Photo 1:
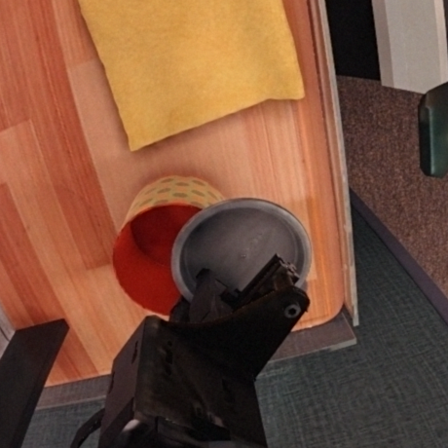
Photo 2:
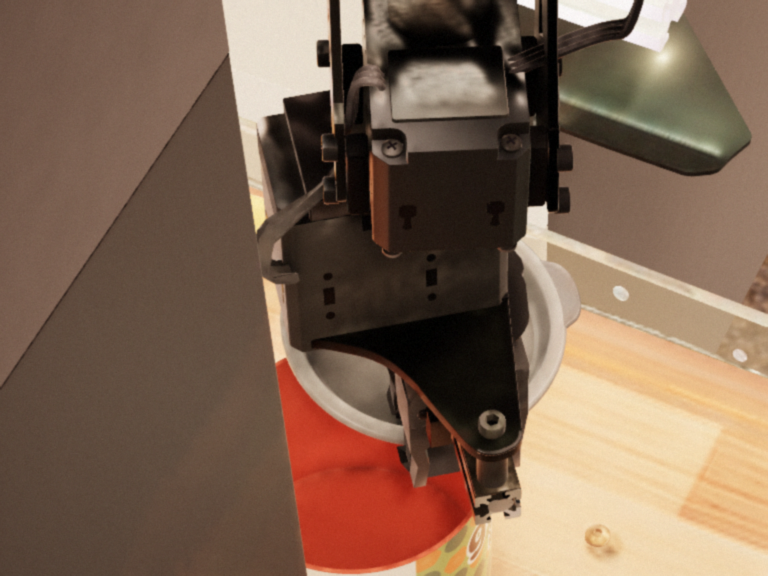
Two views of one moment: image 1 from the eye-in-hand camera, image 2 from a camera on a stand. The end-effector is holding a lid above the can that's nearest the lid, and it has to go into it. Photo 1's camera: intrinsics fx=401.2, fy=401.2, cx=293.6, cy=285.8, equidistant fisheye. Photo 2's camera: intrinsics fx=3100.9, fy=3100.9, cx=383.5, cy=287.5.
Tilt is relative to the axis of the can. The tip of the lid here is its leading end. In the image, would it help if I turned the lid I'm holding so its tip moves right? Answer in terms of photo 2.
Yes
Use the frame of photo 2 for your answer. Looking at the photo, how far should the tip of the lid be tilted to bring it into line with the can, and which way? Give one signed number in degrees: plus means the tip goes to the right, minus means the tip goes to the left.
4°
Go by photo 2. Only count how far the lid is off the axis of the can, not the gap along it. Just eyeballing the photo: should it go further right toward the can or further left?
It should go further left.
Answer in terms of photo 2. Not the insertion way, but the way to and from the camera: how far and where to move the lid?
28 mm closer to the camera
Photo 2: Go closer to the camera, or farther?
Closer.
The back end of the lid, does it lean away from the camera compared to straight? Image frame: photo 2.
No
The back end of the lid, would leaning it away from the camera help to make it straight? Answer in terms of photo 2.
Yes
